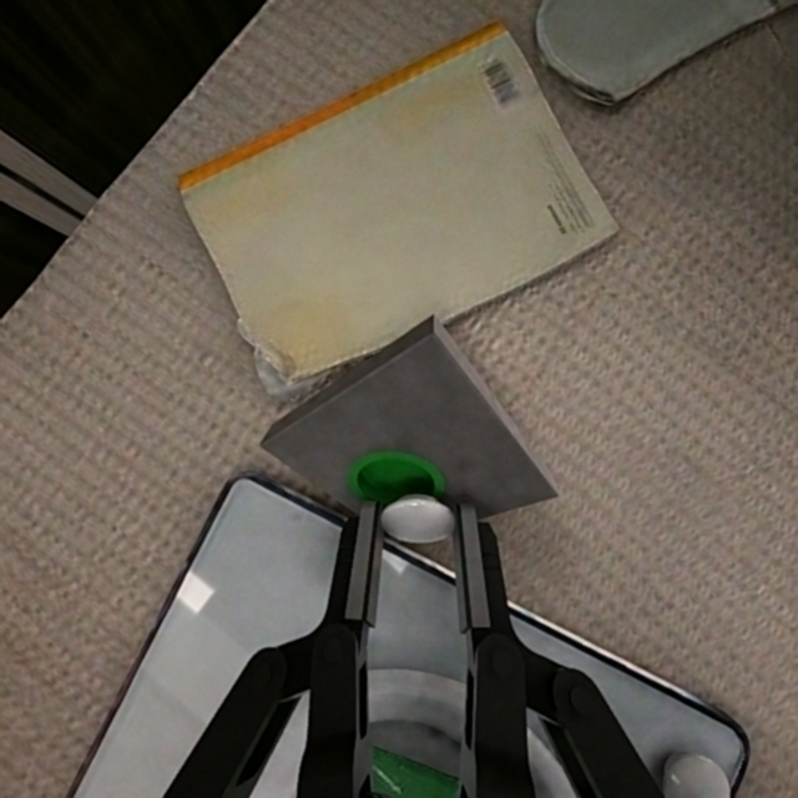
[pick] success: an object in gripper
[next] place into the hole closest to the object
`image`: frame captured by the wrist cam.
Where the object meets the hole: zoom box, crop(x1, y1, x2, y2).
crop(280, 390, 510, 620)
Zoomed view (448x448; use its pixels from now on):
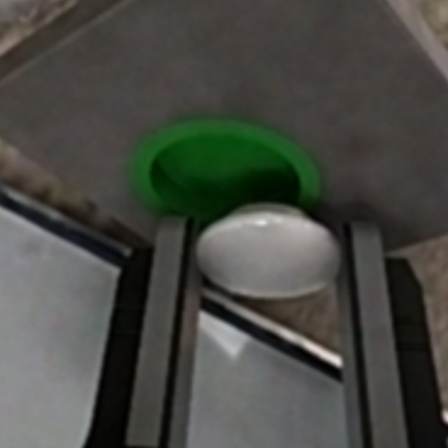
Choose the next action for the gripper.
Move the object 9.8 mm to the left and 10.5 mm toward the viewer. Then slide it straight in.
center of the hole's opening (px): [224, 183]
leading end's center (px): [268, 230]
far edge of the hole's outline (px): [222, 225]
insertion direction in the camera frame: [0.09, -0.62, 0.78]
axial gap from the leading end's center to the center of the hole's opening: 2.9 mm
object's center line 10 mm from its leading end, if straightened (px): [266, 276]
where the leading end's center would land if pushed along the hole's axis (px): [269, 217]
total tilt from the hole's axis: 2°
